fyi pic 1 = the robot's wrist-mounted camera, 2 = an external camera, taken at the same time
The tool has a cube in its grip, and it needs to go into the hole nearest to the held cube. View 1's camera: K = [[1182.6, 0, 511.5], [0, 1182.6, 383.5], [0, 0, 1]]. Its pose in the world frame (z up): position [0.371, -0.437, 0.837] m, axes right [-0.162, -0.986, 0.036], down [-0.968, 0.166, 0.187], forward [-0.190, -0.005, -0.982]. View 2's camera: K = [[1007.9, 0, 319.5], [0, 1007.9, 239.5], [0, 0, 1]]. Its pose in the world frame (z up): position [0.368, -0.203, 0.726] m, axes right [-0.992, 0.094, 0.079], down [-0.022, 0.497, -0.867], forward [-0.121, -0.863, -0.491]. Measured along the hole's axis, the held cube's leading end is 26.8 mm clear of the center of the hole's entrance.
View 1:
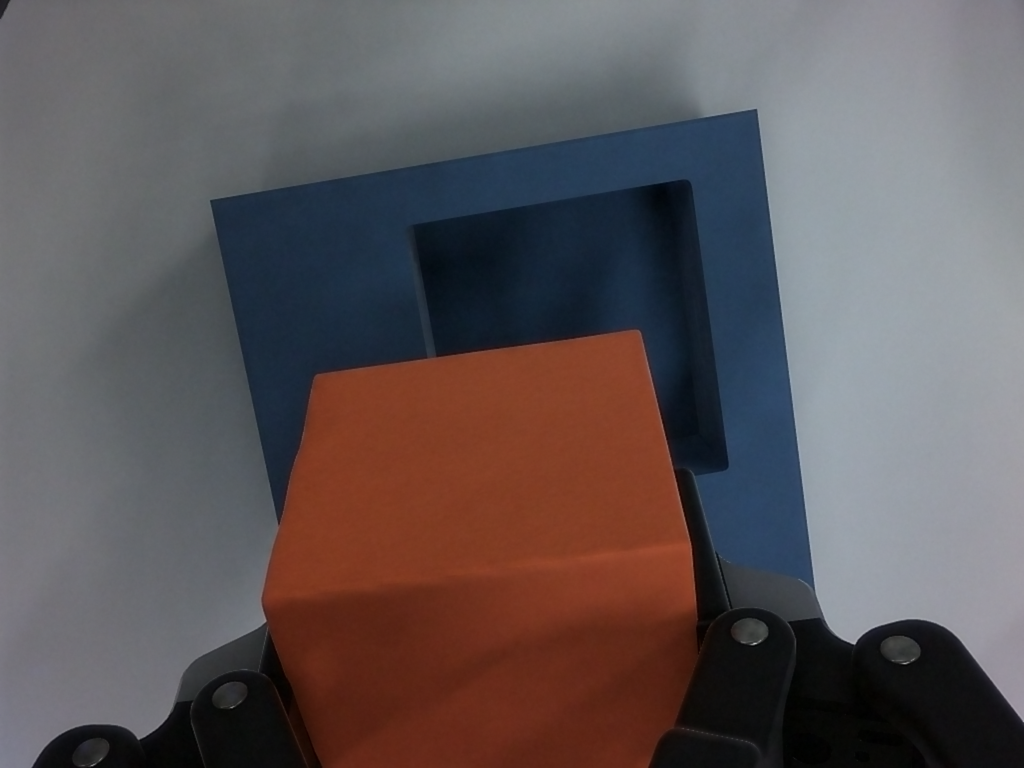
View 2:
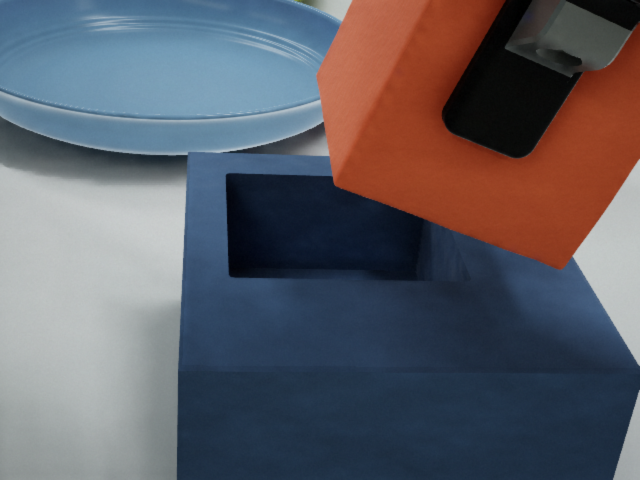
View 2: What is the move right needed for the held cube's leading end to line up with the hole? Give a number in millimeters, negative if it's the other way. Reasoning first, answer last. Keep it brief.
Leading end at (431, 169), hole at (339, 223)
Gap along the axis ≈ 26.8 mm
Pushed straight in, it lands at (417, 258)
Its miss has a component of 82.3 px right
Scale that way ≈ 3.62 px/mm
Offset = 82.3 / 3.62 = 22.7 mm
So: -22.7

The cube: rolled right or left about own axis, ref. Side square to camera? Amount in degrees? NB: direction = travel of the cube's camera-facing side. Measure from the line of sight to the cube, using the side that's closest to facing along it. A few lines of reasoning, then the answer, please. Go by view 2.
Across its leading end, its midline runs from (322, 125) to (532, 209)
Square to the camera, that would run from (327, 107) to (536, 231)
So it's rolled about 23° right
So: 23 degrees right

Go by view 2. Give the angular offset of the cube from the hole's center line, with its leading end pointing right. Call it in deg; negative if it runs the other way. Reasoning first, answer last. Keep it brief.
Leading end at (431, 169)
10 mm back along its center line: (450, 137)
If it were straight, that would be at (436, 133)
The difference has a component of 14.4 px right
At about 3.99 px/mm, that's 14.4 / 3.99 = 3.6 mm
Its tail end leans asin(3.6 / 10) = 21° that way, so its leading end points left
So: -21

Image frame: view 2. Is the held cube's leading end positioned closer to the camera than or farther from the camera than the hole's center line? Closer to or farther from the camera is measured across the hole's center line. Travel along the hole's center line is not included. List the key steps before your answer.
Leading end at (431, 169), hole at (339, 223)
Gap along the axis ≈ 26.8 mm
Pushed straight in, it lands at (417, 258)
Its miss has a component of 25.6 px closer to the camera
Scale that way ≈ 1.76 px/mm
Offset = 25.6 / 1.76 = 14.5 mm
So: Closer

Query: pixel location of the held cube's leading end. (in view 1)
(501, 486)

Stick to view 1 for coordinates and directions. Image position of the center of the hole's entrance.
(570, 351)

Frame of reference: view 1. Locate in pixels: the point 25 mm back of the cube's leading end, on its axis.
(504, 572)

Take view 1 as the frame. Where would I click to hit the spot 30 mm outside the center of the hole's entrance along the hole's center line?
(584, 376)

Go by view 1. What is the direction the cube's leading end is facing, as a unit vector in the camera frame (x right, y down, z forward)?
[-0.03, -0.53, 0.85]

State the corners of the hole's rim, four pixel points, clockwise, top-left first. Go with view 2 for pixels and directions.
(225, 172), (429, 179), (472, 281), (228, 277)

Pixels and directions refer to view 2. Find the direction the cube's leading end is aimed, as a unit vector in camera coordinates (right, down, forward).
[-0.43, 0.77, 0.47]

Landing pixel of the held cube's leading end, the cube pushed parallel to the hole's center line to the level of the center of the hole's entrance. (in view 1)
(498, 452)
